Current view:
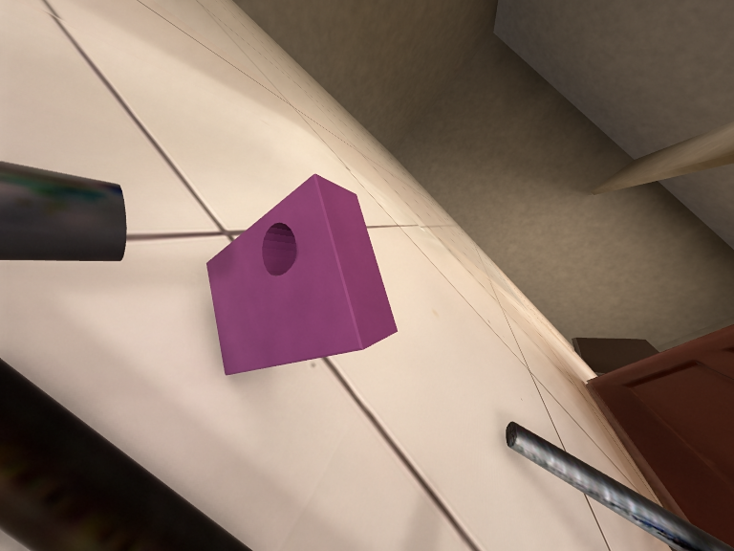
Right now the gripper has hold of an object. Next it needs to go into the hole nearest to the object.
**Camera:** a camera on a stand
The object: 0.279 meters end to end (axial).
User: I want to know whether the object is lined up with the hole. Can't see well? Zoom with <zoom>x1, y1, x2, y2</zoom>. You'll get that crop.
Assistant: <zoom>0, 70, 400, 470</zoom>
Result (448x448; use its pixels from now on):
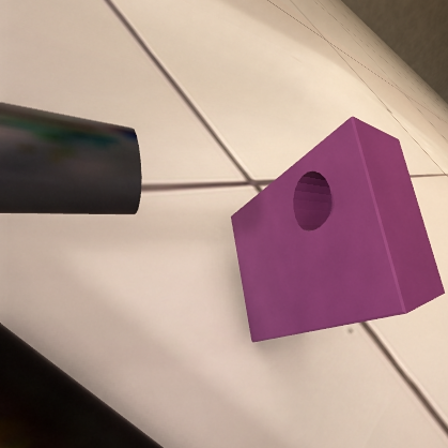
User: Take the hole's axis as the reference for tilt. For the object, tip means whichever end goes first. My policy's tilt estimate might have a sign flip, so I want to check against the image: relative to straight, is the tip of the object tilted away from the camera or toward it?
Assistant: The tip is tilted toward the camera.
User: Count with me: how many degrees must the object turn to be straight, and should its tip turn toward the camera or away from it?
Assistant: 3 degrees, away from the camera.
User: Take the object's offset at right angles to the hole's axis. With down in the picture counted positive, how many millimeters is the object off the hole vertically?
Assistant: -2 mm
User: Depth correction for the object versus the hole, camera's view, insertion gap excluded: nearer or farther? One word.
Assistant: nearer
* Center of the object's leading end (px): (133, 173)
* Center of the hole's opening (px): (311, 202)
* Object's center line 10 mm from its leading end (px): (49, 164)
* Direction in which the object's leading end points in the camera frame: [0.58, -0.04, 0.81]
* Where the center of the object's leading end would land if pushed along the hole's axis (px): (293, 192)
